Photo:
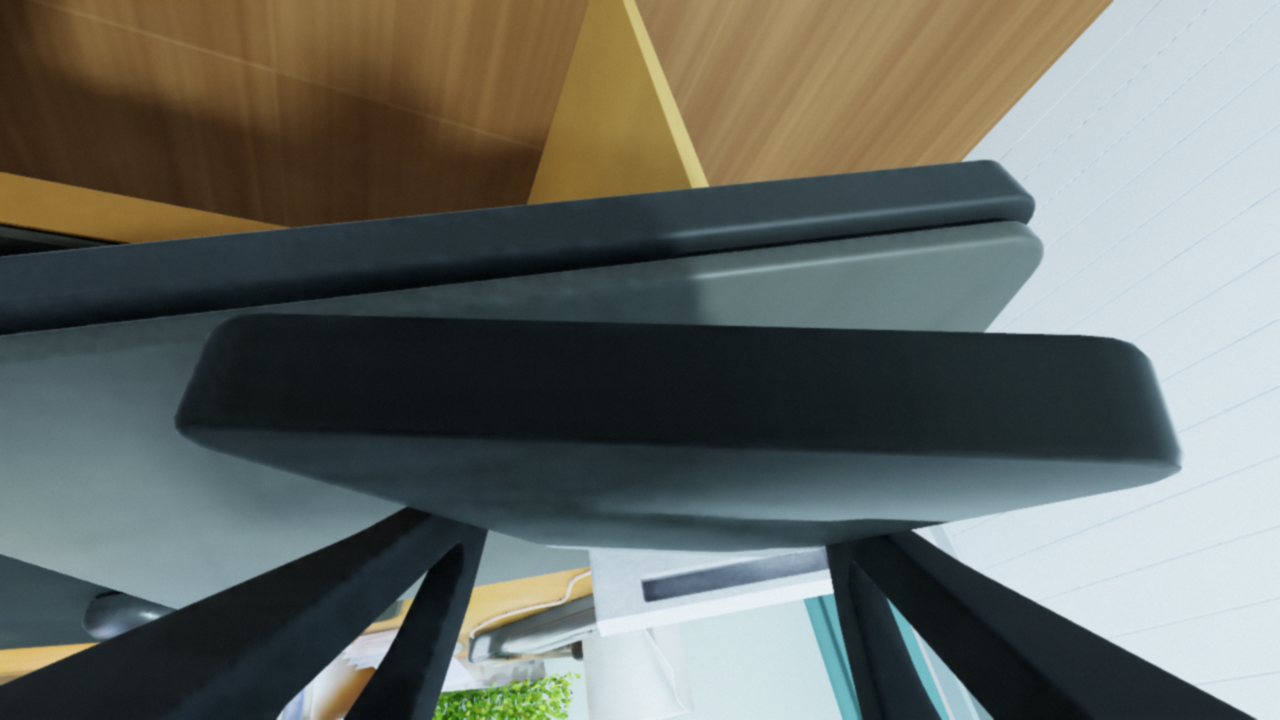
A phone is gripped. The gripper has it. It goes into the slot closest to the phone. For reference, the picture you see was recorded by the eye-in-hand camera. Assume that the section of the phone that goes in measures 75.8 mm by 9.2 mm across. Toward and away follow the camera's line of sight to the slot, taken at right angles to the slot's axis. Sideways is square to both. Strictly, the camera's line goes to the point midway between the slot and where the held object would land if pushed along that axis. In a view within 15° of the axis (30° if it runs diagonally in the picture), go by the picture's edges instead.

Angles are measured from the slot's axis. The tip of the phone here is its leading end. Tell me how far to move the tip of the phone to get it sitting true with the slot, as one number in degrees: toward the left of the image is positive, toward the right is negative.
-4°
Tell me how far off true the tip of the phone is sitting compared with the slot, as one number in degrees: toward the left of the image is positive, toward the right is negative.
4°
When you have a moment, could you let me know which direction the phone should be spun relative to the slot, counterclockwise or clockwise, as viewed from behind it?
Counterclockwise
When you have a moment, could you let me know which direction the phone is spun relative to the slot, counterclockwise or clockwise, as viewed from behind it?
Clockwise
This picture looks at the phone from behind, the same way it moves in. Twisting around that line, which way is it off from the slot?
Clockwise.
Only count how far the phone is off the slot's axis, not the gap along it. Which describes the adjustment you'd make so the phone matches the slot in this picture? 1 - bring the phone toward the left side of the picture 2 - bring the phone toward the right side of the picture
2
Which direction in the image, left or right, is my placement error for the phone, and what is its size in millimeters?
Left, 32 mm
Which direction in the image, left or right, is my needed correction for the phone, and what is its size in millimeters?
Right, 32 mm
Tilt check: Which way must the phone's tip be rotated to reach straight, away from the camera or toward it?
The tip must be rotated 14° toward the camera.
